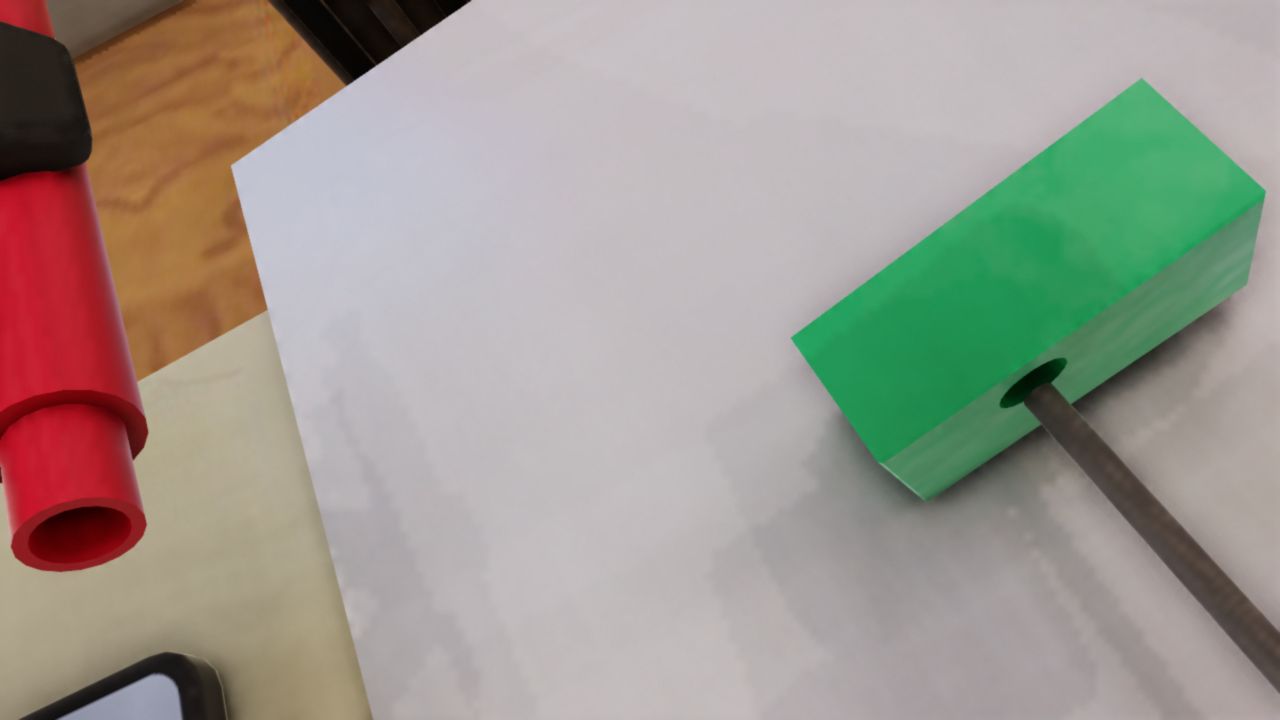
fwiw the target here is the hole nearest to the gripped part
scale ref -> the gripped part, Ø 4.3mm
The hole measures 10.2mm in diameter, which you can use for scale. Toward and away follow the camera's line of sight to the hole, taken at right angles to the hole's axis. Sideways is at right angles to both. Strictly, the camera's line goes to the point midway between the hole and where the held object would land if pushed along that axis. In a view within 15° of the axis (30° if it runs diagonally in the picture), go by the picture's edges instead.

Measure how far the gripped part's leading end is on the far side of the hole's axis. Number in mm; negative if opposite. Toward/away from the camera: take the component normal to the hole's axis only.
0.6
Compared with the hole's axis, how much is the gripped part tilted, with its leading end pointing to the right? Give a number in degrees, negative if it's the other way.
-2.2
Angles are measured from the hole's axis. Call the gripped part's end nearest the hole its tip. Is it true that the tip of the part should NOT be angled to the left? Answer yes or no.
yes
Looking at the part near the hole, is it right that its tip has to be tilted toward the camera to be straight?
Yes
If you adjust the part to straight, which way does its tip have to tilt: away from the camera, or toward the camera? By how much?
Toward the camera, 7.0 degrees
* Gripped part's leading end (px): (1038, 394)
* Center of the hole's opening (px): (1033, 383)
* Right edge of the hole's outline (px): (1066, 359)
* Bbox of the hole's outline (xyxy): [999, 357, 1067, 408]
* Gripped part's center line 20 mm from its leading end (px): (1146, 514)
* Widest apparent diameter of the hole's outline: 82 px
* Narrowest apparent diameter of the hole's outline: 22 px
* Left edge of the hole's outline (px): (1000, 407)
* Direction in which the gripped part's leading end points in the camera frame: [-0.42, -0.70, 0.58]
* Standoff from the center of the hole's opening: 1.4 mm
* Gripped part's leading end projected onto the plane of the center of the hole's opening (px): (1031, 386)
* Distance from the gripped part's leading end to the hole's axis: 0.7 mm
